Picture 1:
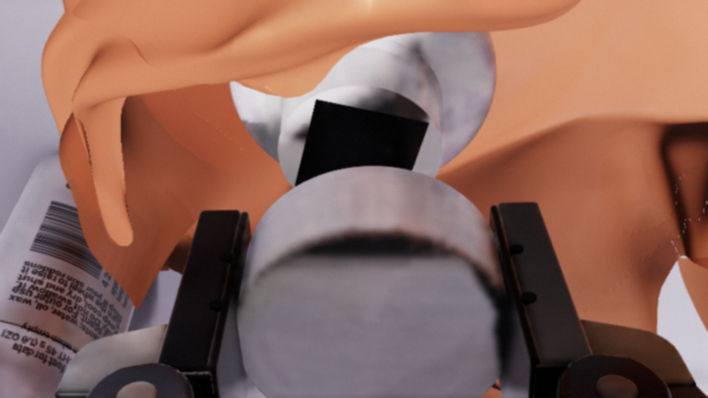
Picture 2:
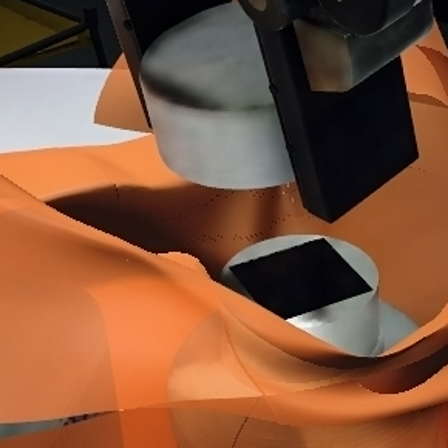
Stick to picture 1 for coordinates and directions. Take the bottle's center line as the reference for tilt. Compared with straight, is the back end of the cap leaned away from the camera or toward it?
Toward the camera
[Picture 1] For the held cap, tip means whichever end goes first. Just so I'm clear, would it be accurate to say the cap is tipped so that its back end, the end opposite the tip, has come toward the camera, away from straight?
Yes
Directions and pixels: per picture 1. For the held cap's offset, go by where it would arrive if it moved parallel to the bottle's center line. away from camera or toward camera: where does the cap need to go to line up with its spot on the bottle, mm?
away from camera, 3.1 mm
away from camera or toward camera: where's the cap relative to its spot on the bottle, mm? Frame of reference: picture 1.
toward camera, 3.1 mm
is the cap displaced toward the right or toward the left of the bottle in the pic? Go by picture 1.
toward the right
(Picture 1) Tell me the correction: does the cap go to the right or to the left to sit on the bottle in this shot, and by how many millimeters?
To the left, 2.7 millimeters
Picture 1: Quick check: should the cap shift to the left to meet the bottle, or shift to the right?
It should shift to the left.
